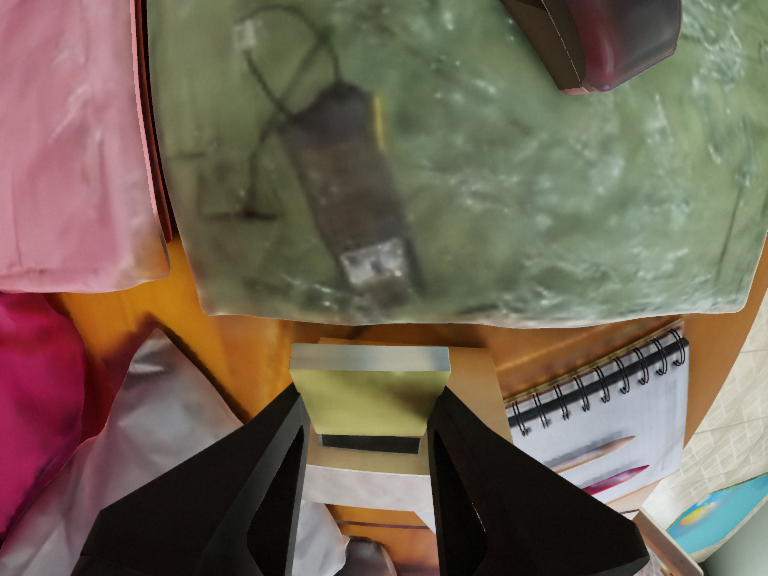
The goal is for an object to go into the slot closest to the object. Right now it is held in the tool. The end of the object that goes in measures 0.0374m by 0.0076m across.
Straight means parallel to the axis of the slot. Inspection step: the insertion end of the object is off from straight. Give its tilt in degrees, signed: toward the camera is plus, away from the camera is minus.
-24.6°
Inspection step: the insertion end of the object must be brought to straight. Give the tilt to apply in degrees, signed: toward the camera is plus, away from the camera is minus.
24.6°
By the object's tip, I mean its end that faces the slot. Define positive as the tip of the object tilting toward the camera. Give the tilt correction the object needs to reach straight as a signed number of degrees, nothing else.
24.6
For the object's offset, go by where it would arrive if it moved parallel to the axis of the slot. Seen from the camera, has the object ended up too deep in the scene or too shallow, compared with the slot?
Too shallow
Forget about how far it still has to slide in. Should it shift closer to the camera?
No
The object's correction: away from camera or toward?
Away from the camera.
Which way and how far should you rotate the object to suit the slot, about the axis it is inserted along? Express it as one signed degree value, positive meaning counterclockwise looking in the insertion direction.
-4.8°
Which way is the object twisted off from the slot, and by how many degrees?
Counterclockwise, 4.8°
